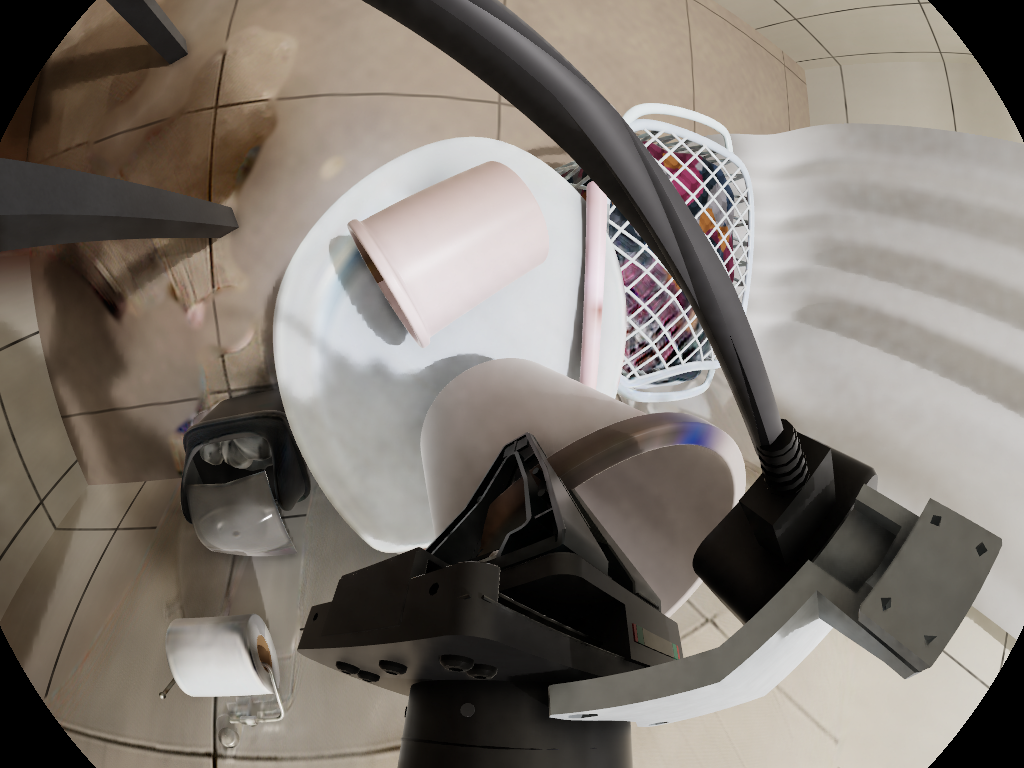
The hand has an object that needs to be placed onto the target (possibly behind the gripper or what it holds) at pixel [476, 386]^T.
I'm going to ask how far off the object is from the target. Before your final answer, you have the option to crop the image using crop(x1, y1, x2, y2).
crop(160, 170, 640, 650)
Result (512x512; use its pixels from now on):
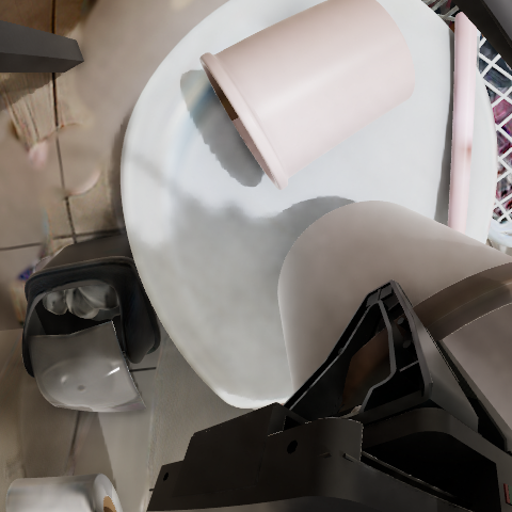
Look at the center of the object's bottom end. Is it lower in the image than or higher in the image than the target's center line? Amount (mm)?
20.1 mm lower
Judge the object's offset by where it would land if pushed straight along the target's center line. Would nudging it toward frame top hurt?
No
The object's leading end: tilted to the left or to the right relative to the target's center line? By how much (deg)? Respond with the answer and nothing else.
0.8° right
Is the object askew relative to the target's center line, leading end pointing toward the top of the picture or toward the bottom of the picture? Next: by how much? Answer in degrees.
0.6° up
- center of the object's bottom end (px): (364, 283)
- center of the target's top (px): (337, 230)
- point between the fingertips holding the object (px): (392, 299)
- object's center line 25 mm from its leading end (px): (375, 299)
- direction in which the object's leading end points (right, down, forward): [-0.37, -0.35, 0.86]
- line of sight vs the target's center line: 27.0°
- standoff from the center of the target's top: 66.6 mm
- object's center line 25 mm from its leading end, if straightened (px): (376, 299)
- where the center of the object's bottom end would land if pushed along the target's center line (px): (338, 251)
